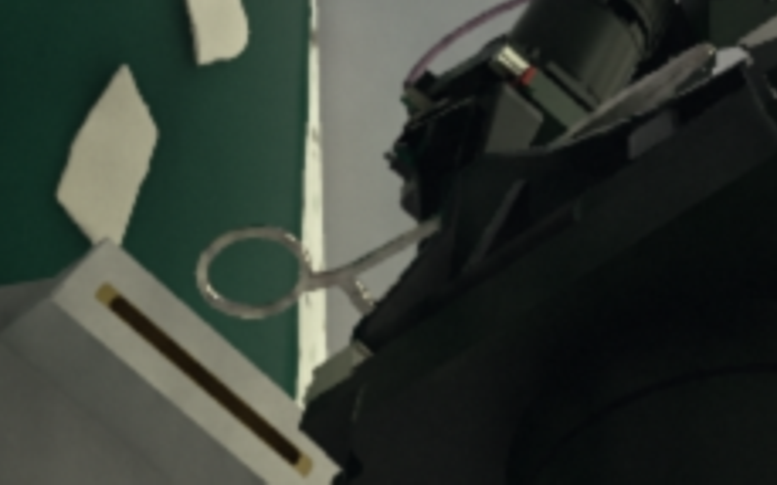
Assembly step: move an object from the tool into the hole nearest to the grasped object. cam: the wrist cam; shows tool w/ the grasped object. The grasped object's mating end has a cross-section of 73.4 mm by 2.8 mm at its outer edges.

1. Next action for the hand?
Tilt the object's rear end 9 degrees toward the bottom of the picture and 26 degrees toward the viewer, pivoting on its leading end. Shift the object 3.9 mm toward the top of the picture and 6.1 mm away from the viewer. Then slide it straight in.
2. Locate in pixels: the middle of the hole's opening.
(208, 382)
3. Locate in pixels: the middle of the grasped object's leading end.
(273, 366)
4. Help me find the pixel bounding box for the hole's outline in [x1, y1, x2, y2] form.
[106, 292, 302, 468]
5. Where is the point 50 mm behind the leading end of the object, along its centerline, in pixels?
(425, 254)
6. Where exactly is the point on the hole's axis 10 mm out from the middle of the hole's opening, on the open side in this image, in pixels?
(225, 373)
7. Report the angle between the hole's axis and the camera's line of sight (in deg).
28 degrees
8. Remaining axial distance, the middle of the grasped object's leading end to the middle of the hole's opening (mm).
43.6 mm
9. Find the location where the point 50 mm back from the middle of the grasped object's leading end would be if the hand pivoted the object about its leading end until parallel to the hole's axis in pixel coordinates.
(389, 311)
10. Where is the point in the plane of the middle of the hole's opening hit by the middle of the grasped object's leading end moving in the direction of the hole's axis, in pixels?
(192, 405)
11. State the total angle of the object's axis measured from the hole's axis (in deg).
27 degrees
